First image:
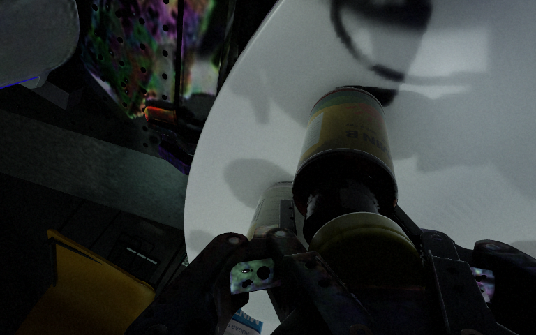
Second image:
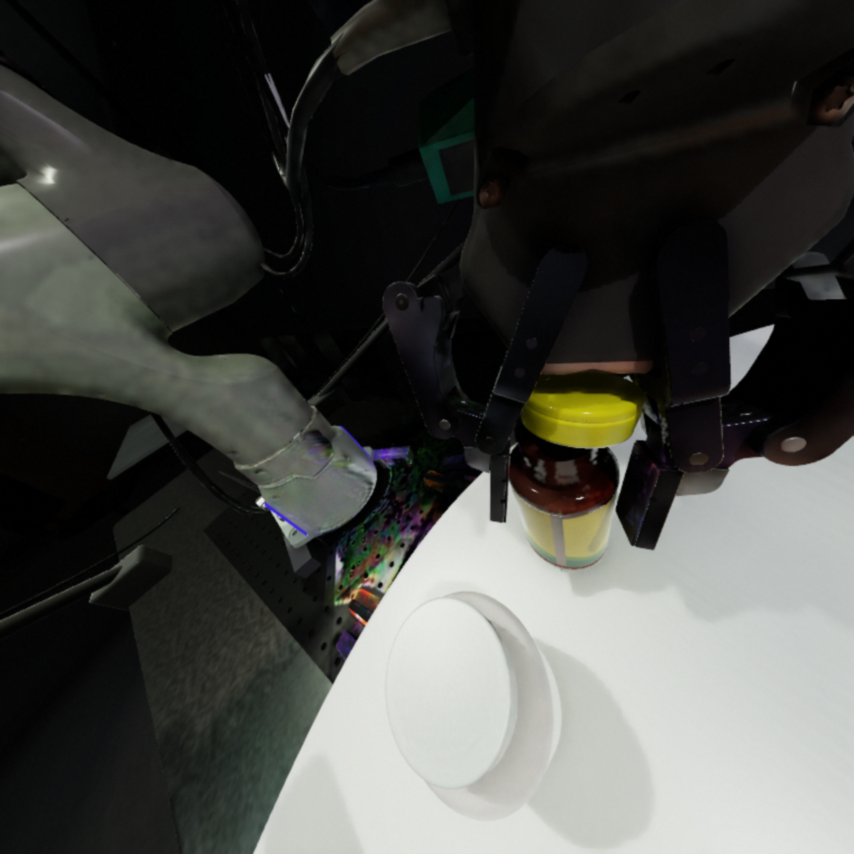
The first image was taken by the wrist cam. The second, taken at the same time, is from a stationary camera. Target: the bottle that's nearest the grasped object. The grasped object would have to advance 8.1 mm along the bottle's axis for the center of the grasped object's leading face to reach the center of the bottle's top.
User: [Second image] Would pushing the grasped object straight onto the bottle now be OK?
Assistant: No. Tilt the grasped object's rear end 10° to the left and 14° toward the viewer, pivoting on its leading end. Shift the grasped object 6.9 mm to the left. Then slide it straight on.
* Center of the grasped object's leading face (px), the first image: (357, 254)
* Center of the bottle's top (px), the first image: (340, 235)
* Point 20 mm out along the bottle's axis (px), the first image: (339, 276)
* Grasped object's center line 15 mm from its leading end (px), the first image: (367, 282)
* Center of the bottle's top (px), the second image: (554, 432)
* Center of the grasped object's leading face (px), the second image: (572, 419)
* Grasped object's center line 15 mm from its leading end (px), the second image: (579, 385)
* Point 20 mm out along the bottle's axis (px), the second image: (552, 398)
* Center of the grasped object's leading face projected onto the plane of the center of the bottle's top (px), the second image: (572, 432)
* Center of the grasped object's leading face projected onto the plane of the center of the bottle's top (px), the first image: (357, 239)
